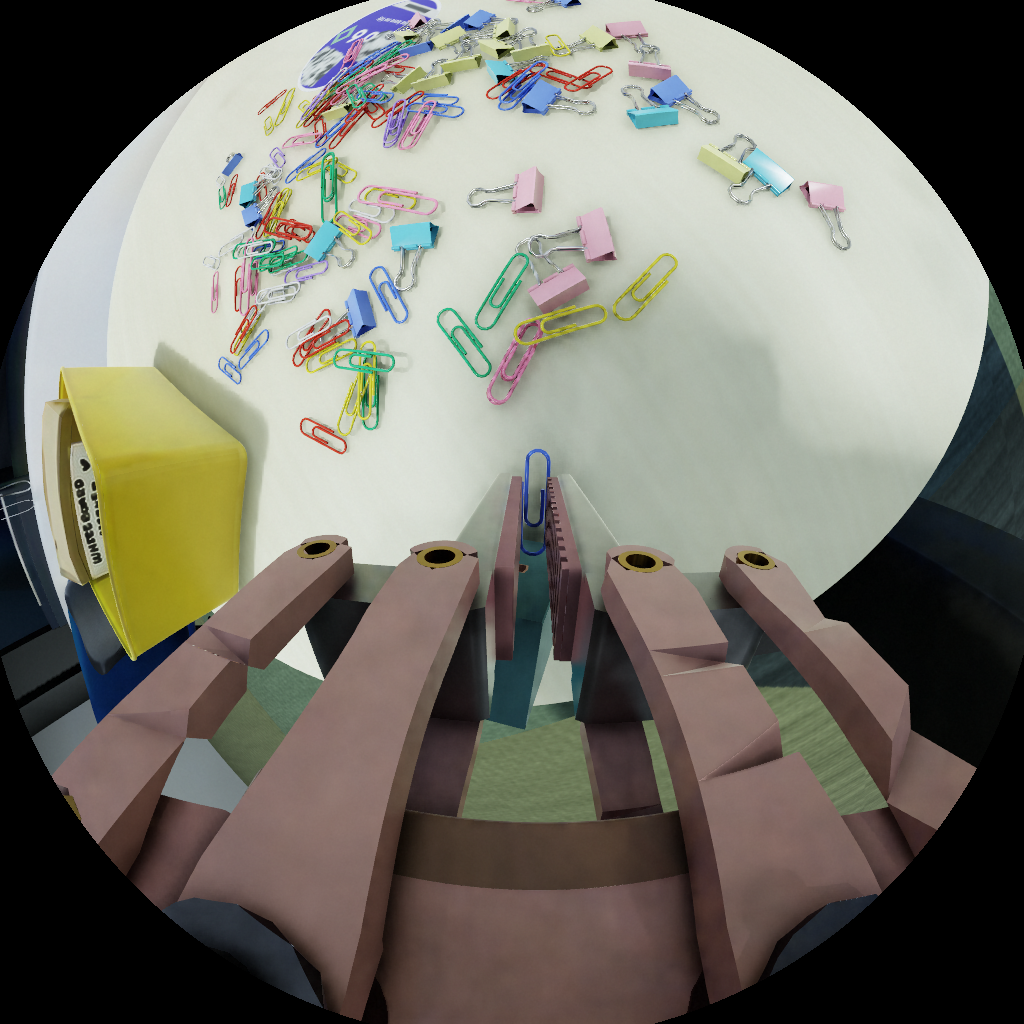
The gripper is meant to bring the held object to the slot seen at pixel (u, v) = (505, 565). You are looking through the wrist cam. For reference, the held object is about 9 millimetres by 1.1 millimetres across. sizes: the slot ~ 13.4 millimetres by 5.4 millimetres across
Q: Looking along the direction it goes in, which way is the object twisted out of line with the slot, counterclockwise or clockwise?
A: It's twisted 10° counterclockwise out of line.
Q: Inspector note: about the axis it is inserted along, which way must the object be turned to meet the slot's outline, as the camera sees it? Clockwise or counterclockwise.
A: clockwise
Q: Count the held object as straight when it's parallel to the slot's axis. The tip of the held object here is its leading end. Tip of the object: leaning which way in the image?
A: Right
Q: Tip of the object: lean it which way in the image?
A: Left
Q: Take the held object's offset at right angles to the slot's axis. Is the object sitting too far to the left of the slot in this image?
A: No
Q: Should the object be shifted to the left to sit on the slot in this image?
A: Yes
